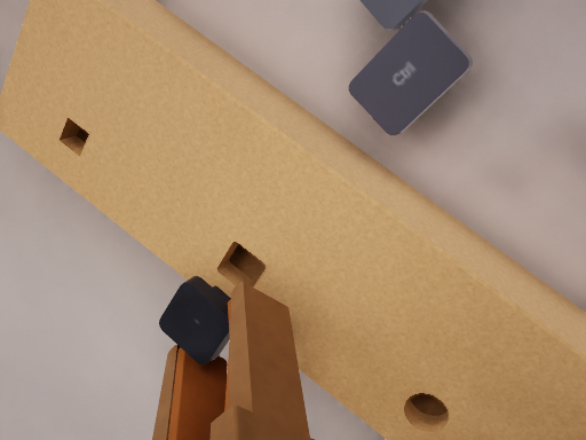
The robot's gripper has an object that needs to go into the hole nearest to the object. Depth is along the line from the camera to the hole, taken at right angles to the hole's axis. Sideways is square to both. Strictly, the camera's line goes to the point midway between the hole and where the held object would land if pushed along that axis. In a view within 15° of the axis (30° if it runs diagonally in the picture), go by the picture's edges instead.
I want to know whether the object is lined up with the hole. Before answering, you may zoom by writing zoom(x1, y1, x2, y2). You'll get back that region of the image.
zoom(160, 220, 310, 370)
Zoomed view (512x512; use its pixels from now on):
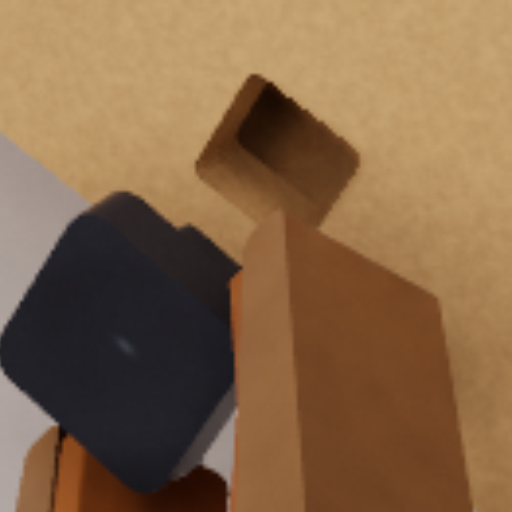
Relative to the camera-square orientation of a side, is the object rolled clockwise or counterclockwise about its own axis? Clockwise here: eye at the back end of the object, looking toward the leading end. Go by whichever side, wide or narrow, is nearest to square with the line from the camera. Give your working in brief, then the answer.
Across its leading end, its midline runs from (159, 262) to (246, 339)
Square to the camera, that would run from (171, 249) to (234, 351)
So it's rolled about 21° counterclockwise
Answer: Counterclockwise
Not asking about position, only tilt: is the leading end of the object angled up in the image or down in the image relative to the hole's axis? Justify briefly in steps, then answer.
Leading end at (202, 300)
10 mm back along its center line: (128, 347)
If it were straight, that would be at (132, 363)
The difference has a component of 14.8 px up in the image
At about 14.79 px/mm, that's 14.8 / 14.79 = 1.0 mm
Its back end leans asin(1.0 / 10) = 6° that way, so its leading end points down in the image
Answer: Down
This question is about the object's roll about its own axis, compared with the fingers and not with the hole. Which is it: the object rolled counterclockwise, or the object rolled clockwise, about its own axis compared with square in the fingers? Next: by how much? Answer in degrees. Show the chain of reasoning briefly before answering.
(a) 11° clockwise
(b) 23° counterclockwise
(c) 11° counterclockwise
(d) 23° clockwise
Across its leading end, its midline runs from (159, 262) to (246, 339)
Square in the fingers, that would run from (165, 254) to (240, 346)
So it's rolled about 11° counterclockwise
Answer: c
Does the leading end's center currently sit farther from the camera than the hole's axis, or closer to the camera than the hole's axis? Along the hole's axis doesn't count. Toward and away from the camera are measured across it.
Farther
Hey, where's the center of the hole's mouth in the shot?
(276, 164)
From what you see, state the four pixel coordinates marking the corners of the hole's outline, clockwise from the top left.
(252, 68), (365, 156), (299, 257), (190, 170)
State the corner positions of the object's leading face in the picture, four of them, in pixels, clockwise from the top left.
(186, 218), (276, 296), (218, 380), (131, 304)
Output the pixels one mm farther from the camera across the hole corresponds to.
10.8
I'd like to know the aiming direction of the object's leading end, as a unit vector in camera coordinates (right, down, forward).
[0.39, -0.18, 0.90]
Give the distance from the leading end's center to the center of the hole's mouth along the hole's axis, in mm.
11.5
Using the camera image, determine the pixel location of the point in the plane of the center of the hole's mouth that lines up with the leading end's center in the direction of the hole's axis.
(274, 236)
